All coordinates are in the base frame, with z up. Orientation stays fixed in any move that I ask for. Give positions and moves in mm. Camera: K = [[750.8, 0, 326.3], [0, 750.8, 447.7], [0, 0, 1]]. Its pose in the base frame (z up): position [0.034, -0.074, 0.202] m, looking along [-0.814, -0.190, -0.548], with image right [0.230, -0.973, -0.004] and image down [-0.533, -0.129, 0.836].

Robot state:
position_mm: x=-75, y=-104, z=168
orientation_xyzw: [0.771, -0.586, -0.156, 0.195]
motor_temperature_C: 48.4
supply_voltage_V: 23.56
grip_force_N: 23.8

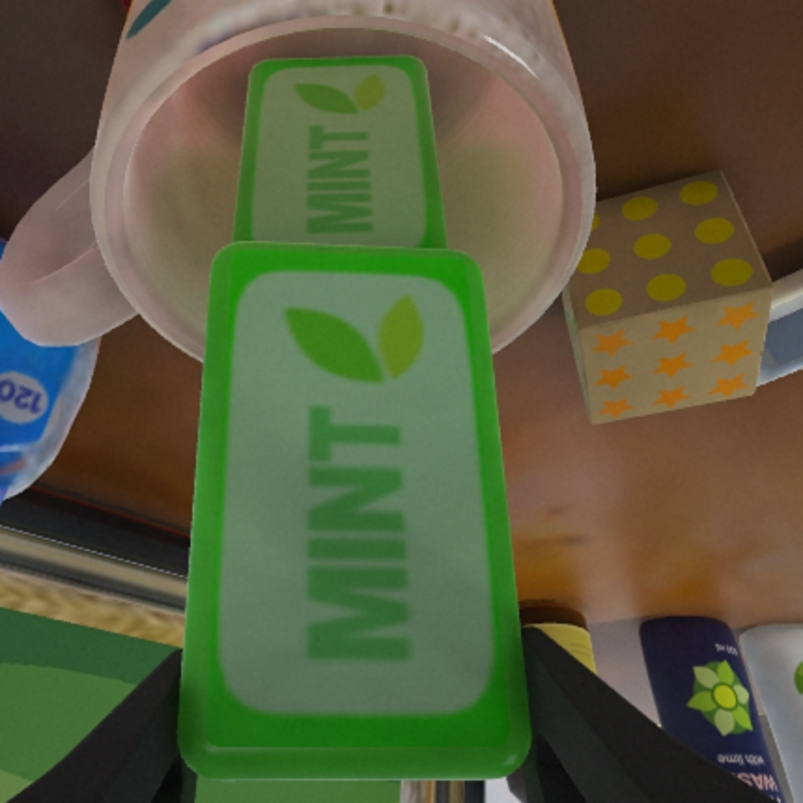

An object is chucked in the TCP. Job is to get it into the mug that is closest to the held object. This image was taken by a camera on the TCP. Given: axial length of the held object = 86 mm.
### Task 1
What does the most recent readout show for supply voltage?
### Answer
23.56 V
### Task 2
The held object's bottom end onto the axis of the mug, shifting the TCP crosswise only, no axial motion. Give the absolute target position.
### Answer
x=-75, y=-104, z=168
